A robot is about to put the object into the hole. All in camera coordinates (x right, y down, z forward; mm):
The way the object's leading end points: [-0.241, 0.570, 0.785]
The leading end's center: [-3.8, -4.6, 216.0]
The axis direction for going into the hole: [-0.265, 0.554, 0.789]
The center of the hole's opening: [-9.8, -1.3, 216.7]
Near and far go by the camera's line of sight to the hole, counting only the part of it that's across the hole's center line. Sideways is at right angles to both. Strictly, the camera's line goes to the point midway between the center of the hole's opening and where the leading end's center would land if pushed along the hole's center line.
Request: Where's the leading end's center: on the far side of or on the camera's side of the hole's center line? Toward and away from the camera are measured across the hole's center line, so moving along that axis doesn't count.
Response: far side
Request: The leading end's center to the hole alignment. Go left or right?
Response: left
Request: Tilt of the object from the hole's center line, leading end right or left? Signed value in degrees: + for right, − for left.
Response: +2
